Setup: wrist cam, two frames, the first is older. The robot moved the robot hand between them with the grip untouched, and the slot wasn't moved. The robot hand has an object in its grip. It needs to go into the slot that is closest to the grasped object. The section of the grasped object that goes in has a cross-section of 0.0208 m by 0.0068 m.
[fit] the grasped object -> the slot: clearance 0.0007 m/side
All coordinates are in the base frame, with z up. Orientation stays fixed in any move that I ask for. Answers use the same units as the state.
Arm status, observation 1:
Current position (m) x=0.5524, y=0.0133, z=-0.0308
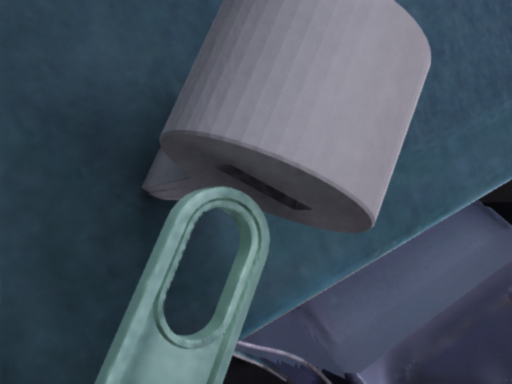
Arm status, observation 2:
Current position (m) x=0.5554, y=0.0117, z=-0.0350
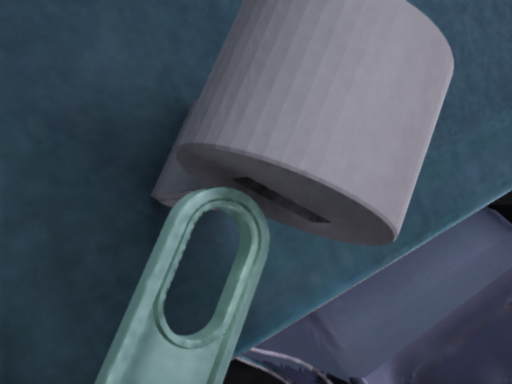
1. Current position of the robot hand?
x=0.5554, y=0.0117, z=-0.0350
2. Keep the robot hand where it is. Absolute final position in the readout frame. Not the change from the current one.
x=0.5554, y=0.0117, z=-0.0350
